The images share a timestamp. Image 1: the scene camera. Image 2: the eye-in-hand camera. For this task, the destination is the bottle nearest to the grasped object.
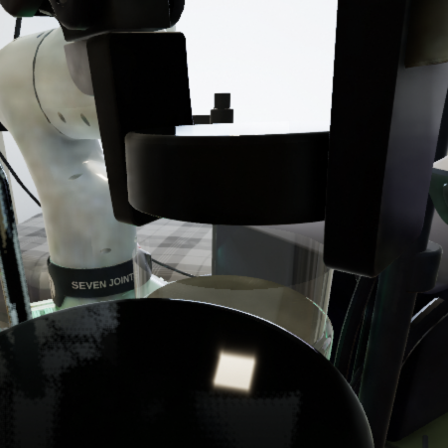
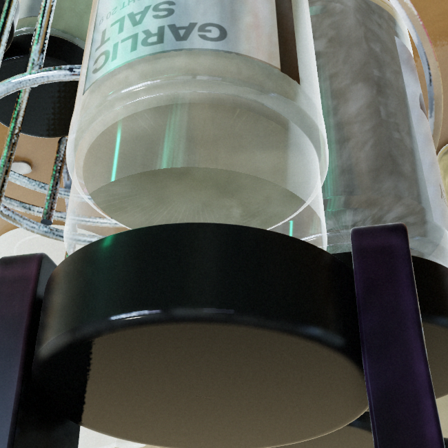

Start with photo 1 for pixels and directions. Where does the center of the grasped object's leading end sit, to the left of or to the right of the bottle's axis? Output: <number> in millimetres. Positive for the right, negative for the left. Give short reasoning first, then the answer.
Leading end at (245, 195), bottle at (227, 306)
Gap along the axis ≈ 24.0 mm
Pushed straight on, it lands at (240, 306)
Its miss has a component of 13.0 px to the right
Scale that way ≈ 4.68 px/mm
Offset = 13.0 / 4.68 = 2.8 mm
So: +2.8
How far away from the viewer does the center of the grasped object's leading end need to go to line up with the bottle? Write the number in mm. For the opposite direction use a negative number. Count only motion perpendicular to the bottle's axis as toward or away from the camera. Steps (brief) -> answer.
Photo 1: leading end at (245, 195), bottle at (227, 306)
Photo 2: leading end at (204, 309), bottle at (195, 181)
Let g be the gap along the axis, d the offset away from photo 1's camera, and s the offset to the right in photo 1
s ≈ 2.8 mm
In photo 1 it looks 21.5 mm out along the axis: 0.9 g + 0.44 d - 0.01 s = 21.5
In photo 2 it looks 1.8 mm across the axis (right is positive): -0.77 d + 0.64 s = 1.8
Solving: g = 23.9 mm, d = 0.0 mm
So: 0.0
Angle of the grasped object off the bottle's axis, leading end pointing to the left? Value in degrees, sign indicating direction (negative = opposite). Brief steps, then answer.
Leading end at (245, 195)
10 mm back along its center line: (247, 140)
If it were straight, that would be at (247, 140)
The difference has a component of 0.2 px to the left
At about 5.55 px/mm, that's 0.2 / 5.55 = 0.0 mm
Its rear end leans asin(0.0 / 10) = 0° that way
So: 0
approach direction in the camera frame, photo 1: [0.03, 0.92, 0.39]
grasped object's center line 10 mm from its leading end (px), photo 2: (203, 378)
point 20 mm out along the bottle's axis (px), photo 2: (192, 291)
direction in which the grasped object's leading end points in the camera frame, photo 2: [0.04, -0.75, 0.66]
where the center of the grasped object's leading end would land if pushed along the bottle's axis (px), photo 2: (207, 174)
